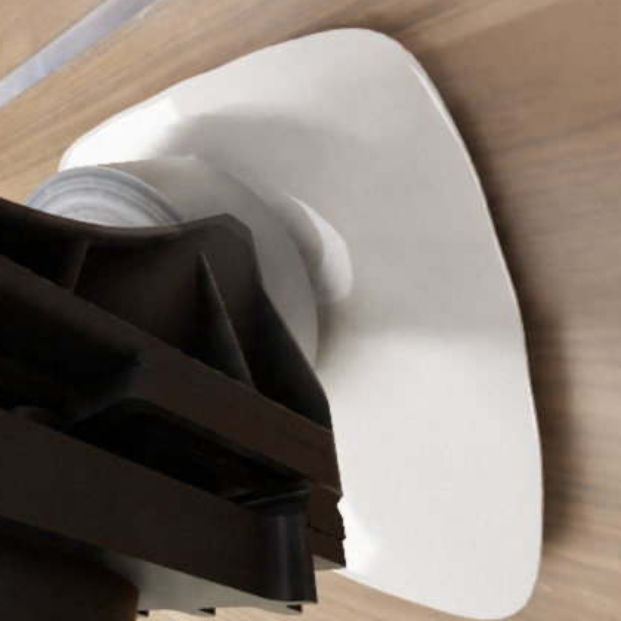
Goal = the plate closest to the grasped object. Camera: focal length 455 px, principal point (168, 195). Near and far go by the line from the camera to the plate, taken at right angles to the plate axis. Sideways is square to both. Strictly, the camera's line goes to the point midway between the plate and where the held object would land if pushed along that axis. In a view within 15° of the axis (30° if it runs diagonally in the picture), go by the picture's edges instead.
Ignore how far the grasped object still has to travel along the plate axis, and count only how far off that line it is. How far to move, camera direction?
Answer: 19.5 mm toward the camera.
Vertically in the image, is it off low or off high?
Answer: High
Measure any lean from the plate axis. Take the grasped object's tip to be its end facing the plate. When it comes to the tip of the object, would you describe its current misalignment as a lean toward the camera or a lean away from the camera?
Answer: Away
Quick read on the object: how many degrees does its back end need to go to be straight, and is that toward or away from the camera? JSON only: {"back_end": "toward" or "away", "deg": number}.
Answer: {"back_end": "away", "deg": 2}
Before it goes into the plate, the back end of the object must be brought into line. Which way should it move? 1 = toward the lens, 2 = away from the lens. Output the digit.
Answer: 2
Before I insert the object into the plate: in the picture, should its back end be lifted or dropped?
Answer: Lifted
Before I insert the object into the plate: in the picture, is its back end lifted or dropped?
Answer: Dropped
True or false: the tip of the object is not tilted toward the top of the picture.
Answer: False
